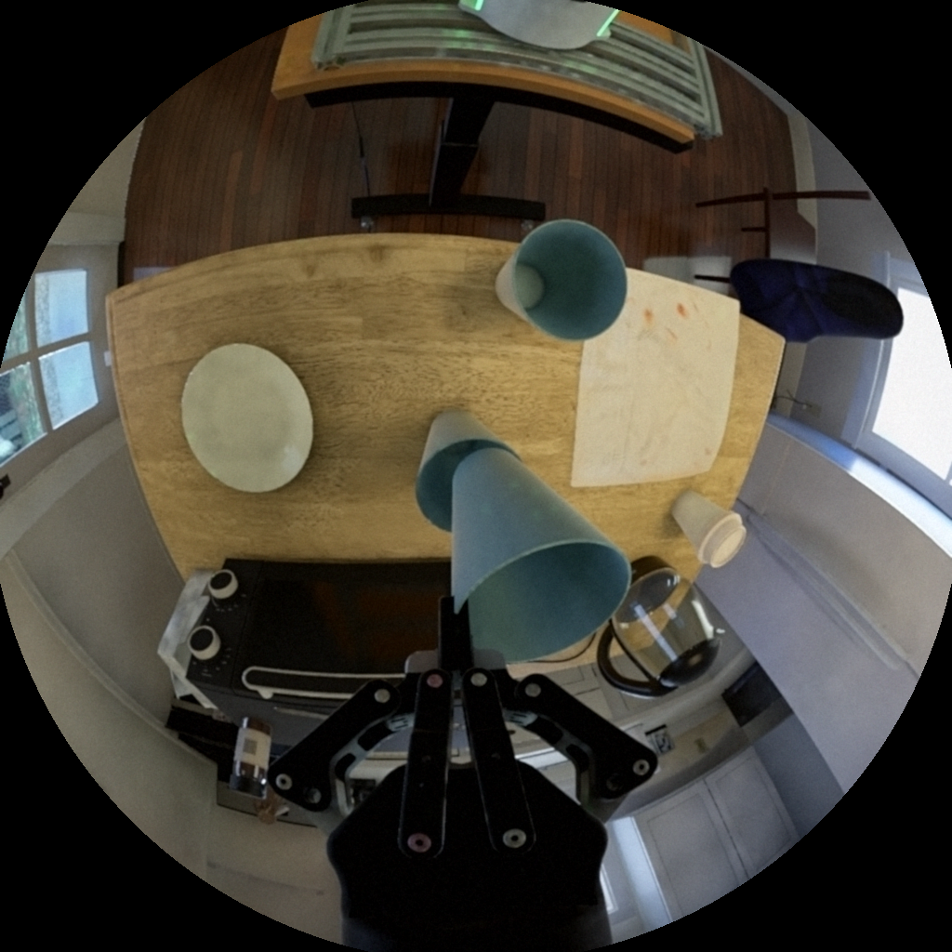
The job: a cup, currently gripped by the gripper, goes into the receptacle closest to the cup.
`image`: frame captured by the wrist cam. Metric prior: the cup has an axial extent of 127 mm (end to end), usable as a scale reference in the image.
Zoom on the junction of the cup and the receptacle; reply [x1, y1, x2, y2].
[300, 310, 660, 670]
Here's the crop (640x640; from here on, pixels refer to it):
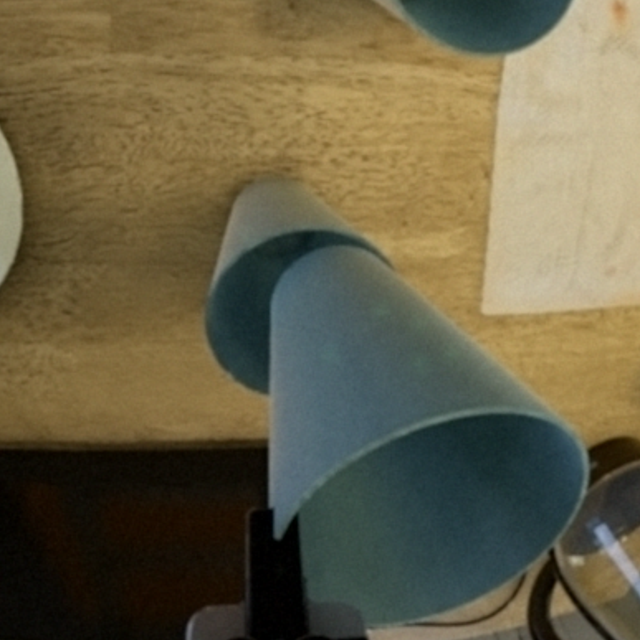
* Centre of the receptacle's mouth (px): (306, 320)
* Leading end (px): (333, 301)
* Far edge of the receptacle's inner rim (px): (333, 391)
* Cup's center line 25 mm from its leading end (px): (347, 332)
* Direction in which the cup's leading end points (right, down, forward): [-0.19, -0.48, 0.86]
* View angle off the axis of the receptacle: 32.5°
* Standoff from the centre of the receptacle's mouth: 3.1 mm
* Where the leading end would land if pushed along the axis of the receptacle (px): (331, 297)
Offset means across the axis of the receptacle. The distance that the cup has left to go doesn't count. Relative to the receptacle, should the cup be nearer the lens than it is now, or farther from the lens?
Farther
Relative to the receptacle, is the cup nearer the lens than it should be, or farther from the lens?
Nearer
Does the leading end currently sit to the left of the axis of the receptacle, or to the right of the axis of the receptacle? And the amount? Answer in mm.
13.4 mm right
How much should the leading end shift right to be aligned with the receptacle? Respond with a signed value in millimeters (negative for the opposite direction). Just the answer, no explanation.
-13.4
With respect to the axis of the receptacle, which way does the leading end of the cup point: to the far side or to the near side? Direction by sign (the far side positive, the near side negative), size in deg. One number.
-0.4
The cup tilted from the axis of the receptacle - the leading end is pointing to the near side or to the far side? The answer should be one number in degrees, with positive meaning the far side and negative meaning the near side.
-0.4
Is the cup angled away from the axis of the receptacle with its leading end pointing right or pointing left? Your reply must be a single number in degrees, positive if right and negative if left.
-1.3
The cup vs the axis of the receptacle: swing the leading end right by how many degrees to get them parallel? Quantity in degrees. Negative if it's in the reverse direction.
1.3
